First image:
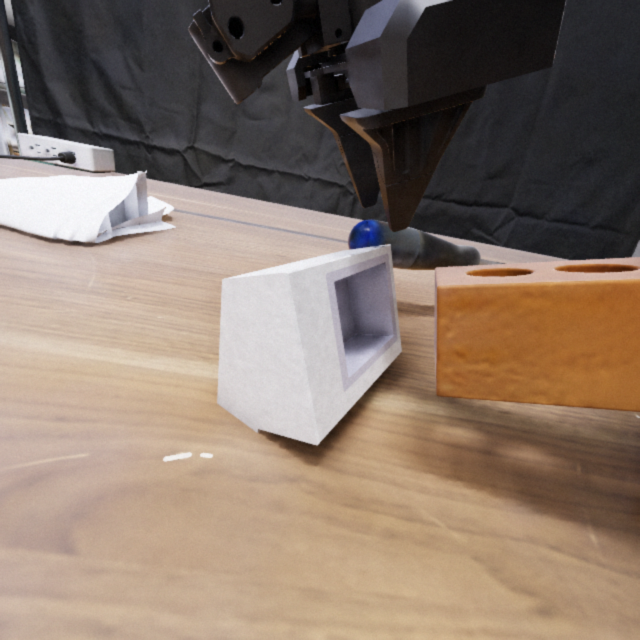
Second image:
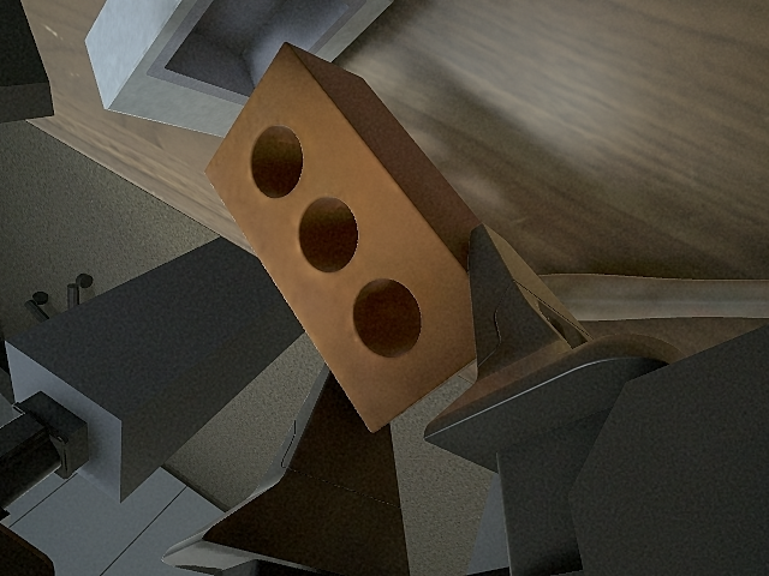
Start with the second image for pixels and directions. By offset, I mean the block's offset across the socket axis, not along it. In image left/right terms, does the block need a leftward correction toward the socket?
No
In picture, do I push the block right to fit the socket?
Yes
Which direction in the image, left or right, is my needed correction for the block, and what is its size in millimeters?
Right, 1.5 mm
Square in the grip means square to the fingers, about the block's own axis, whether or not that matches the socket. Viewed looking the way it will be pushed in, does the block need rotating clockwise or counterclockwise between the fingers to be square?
counterclockwise
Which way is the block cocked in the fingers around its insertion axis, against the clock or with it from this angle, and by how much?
With the clock, 5°
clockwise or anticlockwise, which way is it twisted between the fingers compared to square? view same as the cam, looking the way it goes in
clockwise
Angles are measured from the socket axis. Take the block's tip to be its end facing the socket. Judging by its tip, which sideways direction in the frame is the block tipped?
Left
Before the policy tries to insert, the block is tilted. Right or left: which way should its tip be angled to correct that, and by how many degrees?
Right, 14 degrees
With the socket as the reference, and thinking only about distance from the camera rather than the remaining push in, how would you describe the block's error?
Further from the camera than the target
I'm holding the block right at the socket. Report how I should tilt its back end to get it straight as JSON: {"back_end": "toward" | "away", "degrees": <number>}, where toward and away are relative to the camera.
{"back_end": "away", "degrees": 6}
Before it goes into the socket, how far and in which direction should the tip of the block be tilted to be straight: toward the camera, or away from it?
6° toward the camera
